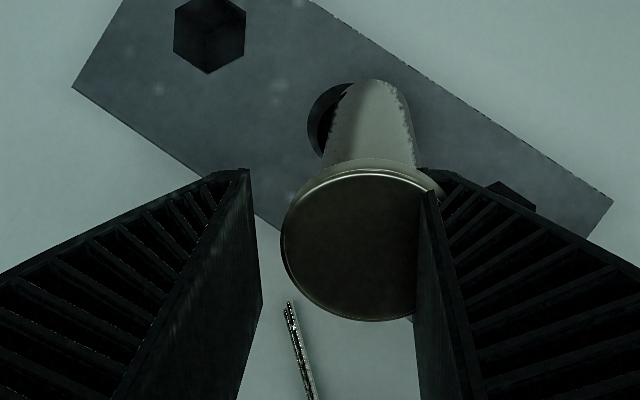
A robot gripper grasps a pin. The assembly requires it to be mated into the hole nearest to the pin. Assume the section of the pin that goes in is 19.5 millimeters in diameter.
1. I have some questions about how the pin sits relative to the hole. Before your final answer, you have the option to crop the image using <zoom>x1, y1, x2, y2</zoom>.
<zoom>200, 0, 550, 350</zoom>
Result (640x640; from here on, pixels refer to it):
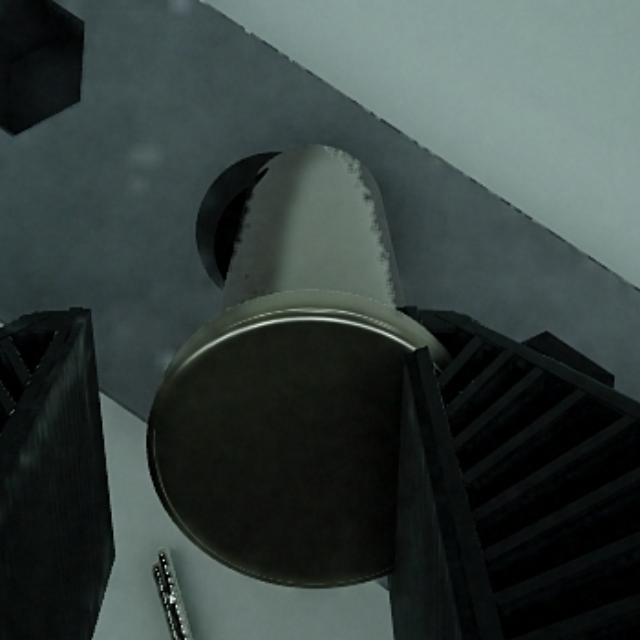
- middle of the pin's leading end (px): x=312, y=213
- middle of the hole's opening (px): x=273, y=231
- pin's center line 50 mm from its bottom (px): x=311, y=378
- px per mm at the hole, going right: 6.6
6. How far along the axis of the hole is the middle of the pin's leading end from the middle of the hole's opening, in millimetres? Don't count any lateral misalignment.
Can't tell exactly when looking along the axis: about 1 to 16 mm. A side view would help.
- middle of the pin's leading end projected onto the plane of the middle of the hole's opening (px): x=312, y=220
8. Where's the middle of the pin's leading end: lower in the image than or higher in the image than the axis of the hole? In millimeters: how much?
higher, 1.7 mm
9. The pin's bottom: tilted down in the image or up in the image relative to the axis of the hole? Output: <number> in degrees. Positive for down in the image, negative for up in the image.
-24
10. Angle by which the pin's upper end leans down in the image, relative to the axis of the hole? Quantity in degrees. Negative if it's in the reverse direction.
+24
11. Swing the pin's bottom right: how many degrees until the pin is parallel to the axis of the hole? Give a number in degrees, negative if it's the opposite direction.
0
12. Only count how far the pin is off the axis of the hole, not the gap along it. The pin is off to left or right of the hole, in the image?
Right
